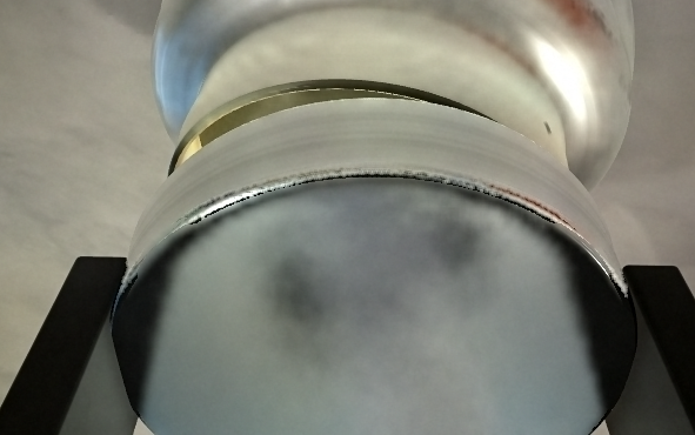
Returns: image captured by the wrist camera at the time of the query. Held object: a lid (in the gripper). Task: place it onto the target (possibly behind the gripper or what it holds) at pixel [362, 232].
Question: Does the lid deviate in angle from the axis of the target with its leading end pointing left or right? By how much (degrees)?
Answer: Left, 7°
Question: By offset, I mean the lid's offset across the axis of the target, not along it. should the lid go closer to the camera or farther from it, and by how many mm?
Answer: farther from the camera, 2.6 mm
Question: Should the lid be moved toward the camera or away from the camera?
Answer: away from the camera
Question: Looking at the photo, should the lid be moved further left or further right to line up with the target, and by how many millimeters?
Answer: Further left, 2.2 mm
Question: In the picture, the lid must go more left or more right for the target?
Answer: More left
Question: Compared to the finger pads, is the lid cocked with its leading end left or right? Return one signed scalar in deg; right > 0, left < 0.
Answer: -1
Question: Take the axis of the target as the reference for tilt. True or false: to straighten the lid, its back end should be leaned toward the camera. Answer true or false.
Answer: false
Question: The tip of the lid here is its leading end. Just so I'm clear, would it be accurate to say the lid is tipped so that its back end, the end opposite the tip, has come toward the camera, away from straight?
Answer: Yes
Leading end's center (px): (367, 299)
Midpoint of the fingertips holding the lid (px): (368, 312)
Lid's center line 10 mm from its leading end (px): (369, 358)
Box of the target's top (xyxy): [164, 83, 571, 332]
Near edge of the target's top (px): (383, 85)
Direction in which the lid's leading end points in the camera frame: [0.02, -0.63, 0.78]
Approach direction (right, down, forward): [0.16, -0.77, 0.61]
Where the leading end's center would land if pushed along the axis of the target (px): (378, 224)
